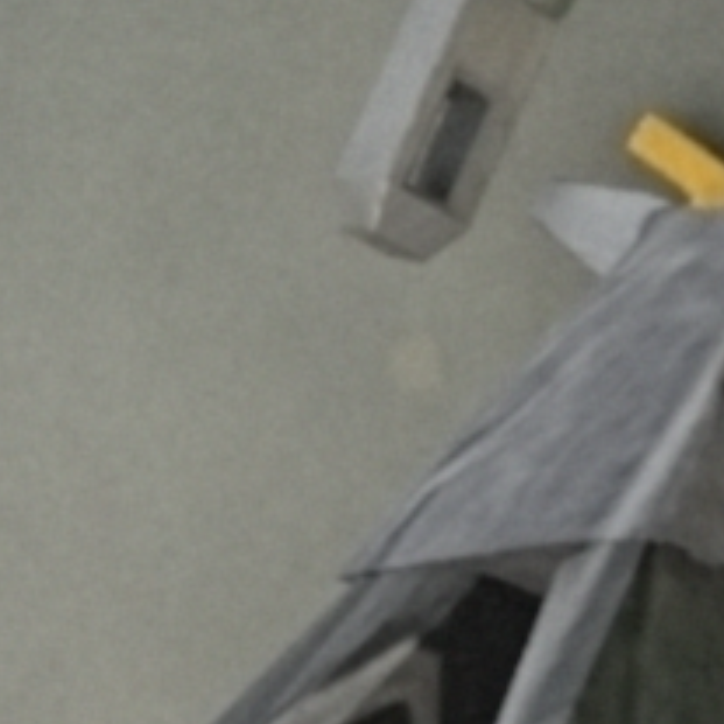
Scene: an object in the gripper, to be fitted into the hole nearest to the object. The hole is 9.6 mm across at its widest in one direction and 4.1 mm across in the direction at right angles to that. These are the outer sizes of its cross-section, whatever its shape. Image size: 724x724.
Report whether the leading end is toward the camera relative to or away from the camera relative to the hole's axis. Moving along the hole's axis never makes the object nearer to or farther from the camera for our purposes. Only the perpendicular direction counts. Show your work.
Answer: Leading end at [552, 205], hole at [456, 141]
Gap along the axis ≈ 3.2 mm
Pushed straight in, it lands at [530, 203]
Its miss has a component of 77.5 px away from the camera
Scale that way ≈ 10.4 px/mm
Offset = 77.5 / 10.4 = 7.5 mm
=> Away
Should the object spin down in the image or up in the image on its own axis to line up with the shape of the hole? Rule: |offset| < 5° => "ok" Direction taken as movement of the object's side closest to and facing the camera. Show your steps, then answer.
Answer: Across its leading end, its midline runs from [538, 228] to [566, 182]
Matched to the hole, that would run from [539, 229] to [565, 181]
So it's rolled about 2° up in the image
=> ok
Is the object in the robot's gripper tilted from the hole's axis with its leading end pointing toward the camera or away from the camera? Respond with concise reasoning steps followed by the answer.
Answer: Leading end at [552, 205]
10 mm back along its center line: [613, 233]
If it were straight, that would be at [623, 210]
The difference has a component of 7.7 px toward the camera
At about 10.59 px/mm, that's 7.7 / 10.59 = 0.7 mm
Its back end leans asin(0.7 / 10) = 4° that way, so its leading end points away from the camera
=> Away
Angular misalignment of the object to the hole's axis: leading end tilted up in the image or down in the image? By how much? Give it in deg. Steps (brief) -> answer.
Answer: Leading end at [552, 205]
10 mm back along its center line: [613, 233]
If it were straight, that would be at [623, 210]
The difference has a component of 23.0 px down in the image
At about 12.97 px/mm, that's 23.0 / 12.97 = 1.8 mm
Its back end leans asin(1.8 / 10) = 10° that way, so its leading end points up in the image
=> Up, 10°
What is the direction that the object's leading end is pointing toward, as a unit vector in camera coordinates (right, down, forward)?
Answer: [-0.44, -0.24, 0.86]
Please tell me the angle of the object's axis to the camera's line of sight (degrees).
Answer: 31°
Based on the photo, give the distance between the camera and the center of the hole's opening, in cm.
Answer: 16.4 cm
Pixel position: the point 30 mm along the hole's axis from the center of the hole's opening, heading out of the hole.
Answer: [681, 146]
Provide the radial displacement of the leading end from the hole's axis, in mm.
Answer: 8.9 mm
